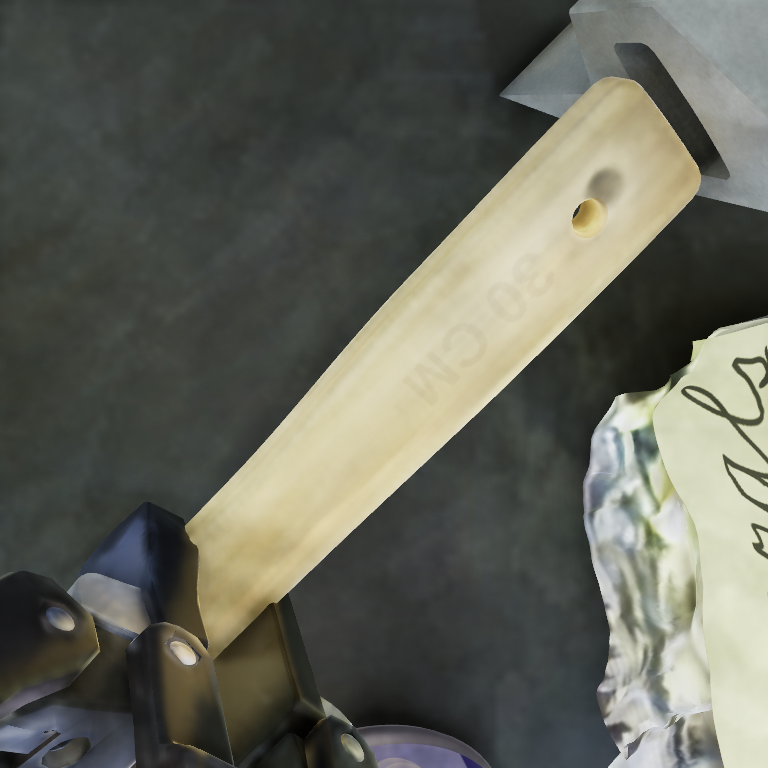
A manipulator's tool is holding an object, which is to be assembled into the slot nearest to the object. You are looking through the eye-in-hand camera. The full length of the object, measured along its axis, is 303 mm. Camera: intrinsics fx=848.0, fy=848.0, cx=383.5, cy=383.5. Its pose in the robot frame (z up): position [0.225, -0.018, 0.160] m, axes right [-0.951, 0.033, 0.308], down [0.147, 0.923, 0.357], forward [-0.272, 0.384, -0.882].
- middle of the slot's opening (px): (672, 113)
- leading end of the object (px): (661, 123)
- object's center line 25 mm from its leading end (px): (551, 235)
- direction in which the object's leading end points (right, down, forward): [0.70, -0.71, -0.11]
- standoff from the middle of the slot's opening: 3.1 mm
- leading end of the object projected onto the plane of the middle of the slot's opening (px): (675, 110)
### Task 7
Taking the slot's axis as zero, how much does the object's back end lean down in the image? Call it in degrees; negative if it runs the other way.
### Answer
1
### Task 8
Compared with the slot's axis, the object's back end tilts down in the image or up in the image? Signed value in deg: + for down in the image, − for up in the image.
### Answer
1
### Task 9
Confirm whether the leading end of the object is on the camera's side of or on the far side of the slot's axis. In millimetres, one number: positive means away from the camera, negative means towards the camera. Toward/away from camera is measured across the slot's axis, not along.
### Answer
-1.5
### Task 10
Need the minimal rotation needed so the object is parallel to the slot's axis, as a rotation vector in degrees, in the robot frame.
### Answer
[2, -3, -3]
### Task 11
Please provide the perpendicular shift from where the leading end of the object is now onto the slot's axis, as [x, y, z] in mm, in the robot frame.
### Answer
[-0.5, 0.6, -1.3]
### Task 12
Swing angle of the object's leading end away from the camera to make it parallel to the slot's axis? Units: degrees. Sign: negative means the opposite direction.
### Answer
4
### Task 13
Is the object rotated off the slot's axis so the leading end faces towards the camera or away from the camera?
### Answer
towards
